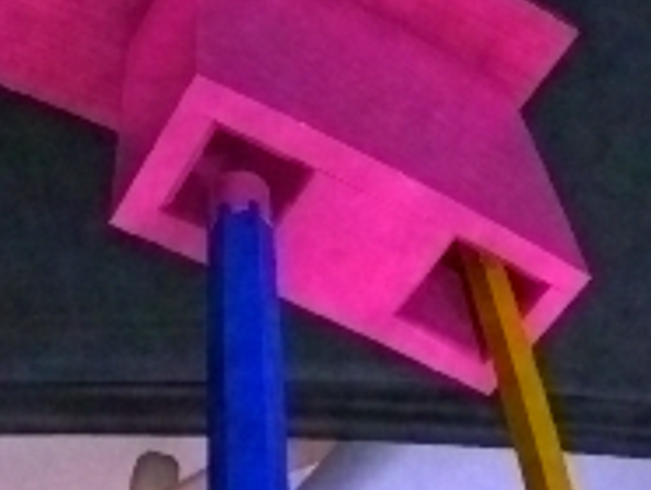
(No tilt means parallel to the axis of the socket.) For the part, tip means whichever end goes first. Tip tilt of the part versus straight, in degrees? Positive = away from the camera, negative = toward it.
-5°
